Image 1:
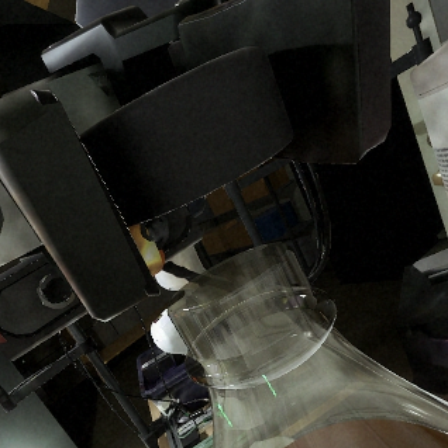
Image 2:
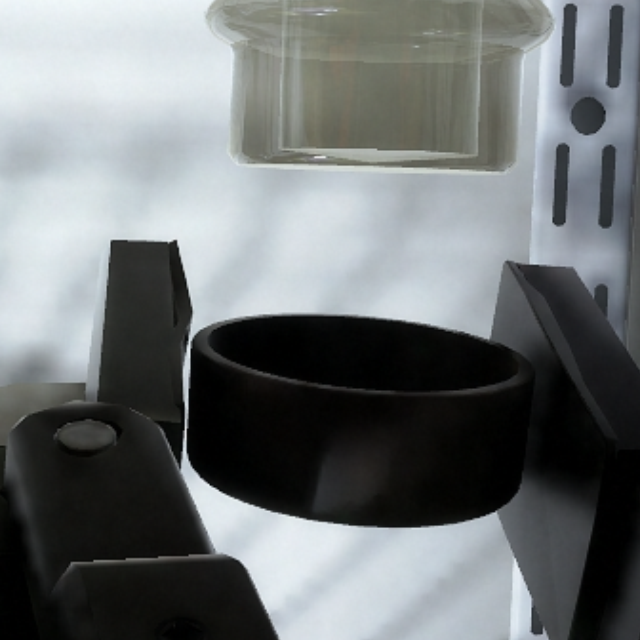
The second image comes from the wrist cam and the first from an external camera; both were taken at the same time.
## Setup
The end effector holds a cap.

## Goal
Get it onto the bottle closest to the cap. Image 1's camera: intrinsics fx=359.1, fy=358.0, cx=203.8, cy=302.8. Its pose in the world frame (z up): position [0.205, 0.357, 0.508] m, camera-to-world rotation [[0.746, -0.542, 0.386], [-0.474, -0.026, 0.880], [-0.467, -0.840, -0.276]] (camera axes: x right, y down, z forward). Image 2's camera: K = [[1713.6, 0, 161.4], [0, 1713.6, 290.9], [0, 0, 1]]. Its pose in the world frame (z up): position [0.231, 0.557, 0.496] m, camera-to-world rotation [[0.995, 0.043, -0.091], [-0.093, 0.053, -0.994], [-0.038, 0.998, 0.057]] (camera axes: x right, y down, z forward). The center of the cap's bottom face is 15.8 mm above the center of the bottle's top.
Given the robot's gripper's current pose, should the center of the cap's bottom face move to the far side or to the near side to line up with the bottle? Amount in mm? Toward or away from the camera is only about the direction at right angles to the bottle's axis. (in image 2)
Near side, 5.1 mm
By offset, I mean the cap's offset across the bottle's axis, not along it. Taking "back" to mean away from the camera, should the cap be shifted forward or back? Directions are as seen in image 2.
forward
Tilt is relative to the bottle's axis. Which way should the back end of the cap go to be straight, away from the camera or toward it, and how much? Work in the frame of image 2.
Toward the camera, 8 degrees.
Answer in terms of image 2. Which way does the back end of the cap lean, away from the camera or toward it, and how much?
Away from the camera, 8 degrees.
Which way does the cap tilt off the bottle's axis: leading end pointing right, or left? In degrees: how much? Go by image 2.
Right, 2 deg
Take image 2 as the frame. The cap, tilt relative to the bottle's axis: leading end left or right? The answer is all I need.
Right
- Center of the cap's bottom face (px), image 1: (195, 181)
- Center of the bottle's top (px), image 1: (225, 273)
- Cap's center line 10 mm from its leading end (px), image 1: (164, 112)
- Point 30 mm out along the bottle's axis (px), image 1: (135, 103)
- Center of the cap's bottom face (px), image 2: (361, 350)
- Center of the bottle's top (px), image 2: (370, 170)
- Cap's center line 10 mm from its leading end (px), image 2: (352, 458)
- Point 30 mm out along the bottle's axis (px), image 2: (355, 520)
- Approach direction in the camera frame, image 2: [0.04, -1.00, -0.06]
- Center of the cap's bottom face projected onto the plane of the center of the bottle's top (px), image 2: (370, 171)
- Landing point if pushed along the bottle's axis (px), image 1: (241, 272)
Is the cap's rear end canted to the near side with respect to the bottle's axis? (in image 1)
Yes
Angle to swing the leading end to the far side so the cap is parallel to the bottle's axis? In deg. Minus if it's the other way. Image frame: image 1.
-8
